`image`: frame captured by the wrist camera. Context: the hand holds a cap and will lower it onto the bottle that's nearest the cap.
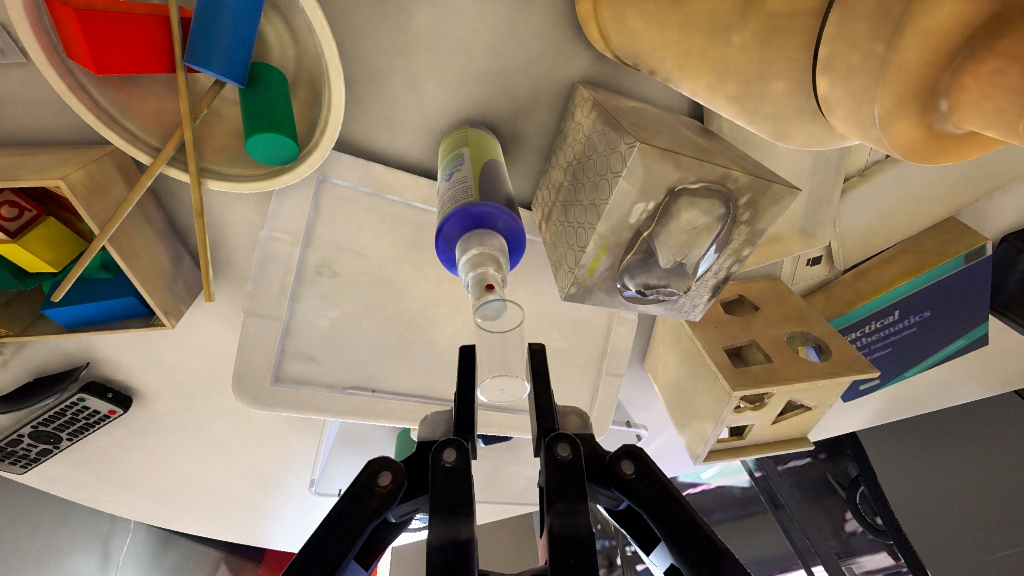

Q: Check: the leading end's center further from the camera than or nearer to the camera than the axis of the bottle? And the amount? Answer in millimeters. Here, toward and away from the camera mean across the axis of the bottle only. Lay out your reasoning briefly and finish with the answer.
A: Leading end at (499, 316), bottle at (489, 310)
Gap along the axis ≈ 3.9 mm
Pushed straight on, it lands at (498, 310)
Its miss has a component of 1.0 px further from the camera
Scale that way ≈ 1.63 px/mm
Offset = 1.0 / 1.63 = 0.6 mm
=> 0.6 mm further

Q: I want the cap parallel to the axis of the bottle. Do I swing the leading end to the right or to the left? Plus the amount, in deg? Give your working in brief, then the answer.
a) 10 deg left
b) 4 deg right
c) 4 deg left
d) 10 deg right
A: Leading end at (499, 316)
30 mm back along its center line: (502, 375)
If it were straight, that would be at (507, 370)
The difference has a component of 5.2 px to the left
At about 2.59 px/mm, that's 5.2 / 2.59 = 2.0 mm
Its rear end leans asin(2.0 / 30) = 4° that way, so its leading end points to the right
=> c

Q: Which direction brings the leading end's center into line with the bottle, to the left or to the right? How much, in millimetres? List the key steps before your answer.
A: Leading end at (499, 316), bottle at (489, 310)
Gap along the axis ≈ 3.9 mm
Pushed straight on, it lands at (498, 310)
Its miss has a component of 8.5 px to the right
Scale that way ≈ 2.23 px/mm
Offset = 8.5 / 2.23 = 3.8 mm
=> 3.8 mm left

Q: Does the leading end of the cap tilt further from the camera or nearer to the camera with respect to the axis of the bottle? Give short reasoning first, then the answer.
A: Leading end at (499, 316)
30 mm back along its center line: (502, 375)
If it were straight, that would be at (507, 370)
The difference has a component of 4.5 px further from the camera
At about 1.63 px/mm, that's 4.5 / 1.63 = 2.8 mm
Its rear end leans asin(2.8 / 30) = 5° that way, so its leading end points nearer to the camera
=> nearer

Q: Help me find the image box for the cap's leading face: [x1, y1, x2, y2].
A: [473, 298, 525, 332]

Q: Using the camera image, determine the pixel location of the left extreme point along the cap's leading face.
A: (473, 318)

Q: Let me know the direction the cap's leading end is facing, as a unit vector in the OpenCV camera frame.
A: [-0.07, -0.71, 0.71]

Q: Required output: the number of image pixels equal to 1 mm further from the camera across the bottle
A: 1.6
